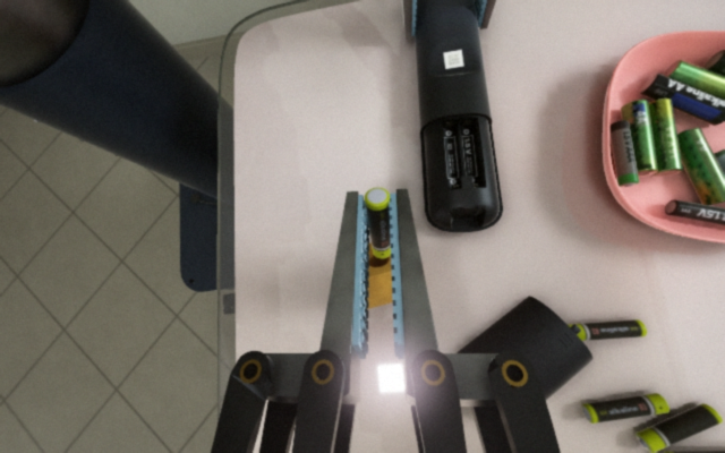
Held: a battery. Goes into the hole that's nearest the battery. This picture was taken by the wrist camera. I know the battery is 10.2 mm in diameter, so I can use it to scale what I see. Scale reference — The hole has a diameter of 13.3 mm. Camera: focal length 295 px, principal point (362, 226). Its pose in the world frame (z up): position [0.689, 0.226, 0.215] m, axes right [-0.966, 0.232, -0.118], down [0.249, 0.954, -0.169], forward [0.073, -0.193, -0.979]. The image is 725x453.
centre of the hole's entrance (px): (377, 257)
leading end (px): (382, 251)
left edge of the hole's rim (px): (364, 258)
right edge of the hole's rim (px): (389, 256)
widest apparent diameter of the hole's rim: 25 px
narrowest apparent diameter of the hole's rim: 19 px
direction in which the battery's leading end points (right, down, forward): [0.10, 0.58, 0.81]
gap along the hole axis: 5 mm
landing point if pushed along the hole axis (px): (382, 257)
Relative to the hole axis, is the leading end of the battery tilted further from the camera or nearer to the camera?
further
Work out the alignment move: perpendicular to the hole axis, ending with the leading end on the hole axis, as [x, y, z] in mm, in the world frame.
[3.0, -0.5, 0.1]
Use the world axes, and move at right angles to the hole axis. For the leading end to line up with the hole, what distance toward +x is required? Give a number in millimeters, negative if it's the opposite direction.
3
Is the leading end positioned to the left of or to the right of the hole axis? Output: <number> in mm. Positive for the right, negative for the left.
3
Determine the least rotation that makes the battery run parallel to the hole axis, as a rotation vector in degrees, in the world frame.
[10, -3, 0]
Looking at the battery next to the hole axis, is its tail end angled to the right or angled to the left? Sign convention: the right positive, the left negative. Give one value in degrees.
-1
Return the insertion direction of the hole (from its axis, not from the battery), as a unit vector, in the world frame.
[0.14, 0.58, -0.81]
